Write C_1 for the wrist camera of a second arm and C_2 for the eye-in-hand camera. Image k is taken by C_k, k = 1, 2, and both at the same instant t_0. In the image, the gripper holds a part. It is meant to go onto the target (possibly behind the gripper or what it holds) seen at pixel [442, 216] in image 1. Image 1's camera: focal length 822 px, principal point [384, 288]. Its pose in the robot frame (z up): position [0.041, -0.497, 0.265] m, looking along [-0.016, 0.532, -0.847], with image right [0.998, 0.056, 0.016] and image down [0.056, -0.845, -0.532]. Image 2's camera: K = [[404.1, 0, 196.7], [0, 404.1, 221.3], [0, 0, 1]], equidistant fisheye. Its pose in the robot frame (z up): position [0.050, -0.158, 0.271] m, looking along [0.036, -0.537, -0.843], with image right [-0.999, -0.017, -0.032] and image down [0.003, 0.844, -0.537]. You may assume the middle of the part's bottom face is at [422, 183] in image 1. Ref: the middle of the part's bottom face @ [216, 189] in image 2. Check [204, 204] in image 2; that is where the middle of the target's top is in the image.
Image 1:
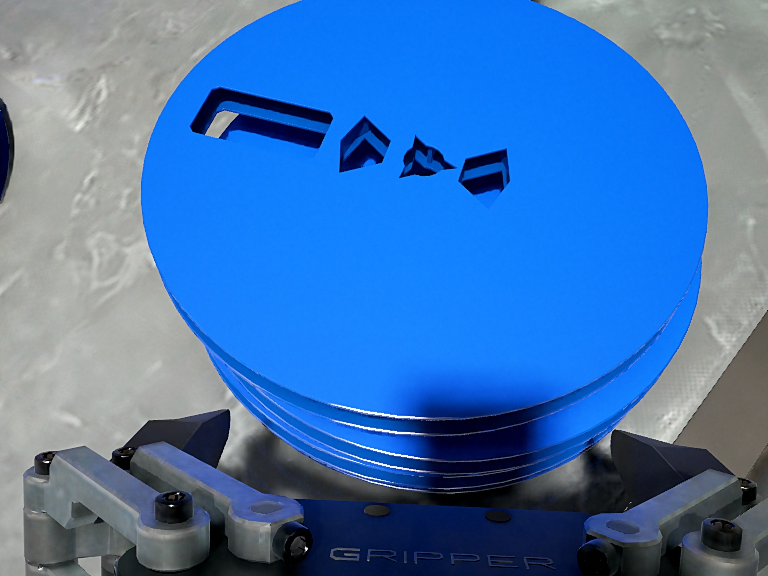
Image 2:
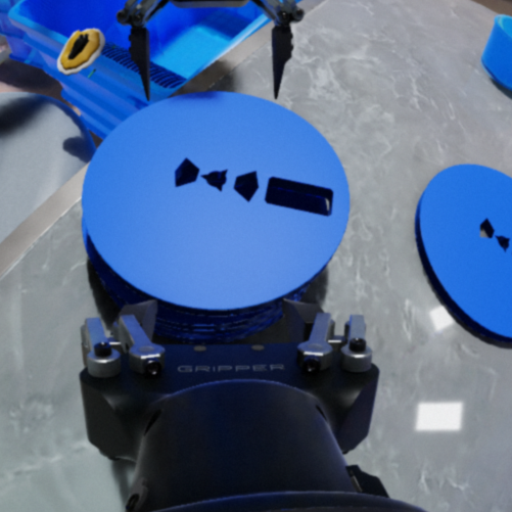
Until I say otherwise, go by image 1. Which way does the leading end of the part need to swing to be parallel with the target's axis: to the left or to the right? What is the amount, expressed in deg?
0 degrees

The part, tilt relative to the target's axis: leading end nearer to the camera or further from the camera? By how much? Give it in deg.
1 degree nearer
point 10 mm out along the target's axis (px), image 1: [444, 198]
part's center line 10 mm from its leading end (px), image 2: [216, 180]
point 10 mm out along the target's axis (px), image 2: [204, 195]
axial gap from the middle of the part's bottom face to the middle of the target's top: 17.1 mm
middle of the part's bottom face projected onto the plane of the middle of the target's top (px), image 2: [215, 204]
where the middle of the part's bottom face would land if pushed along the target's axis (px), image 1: [419, 215]
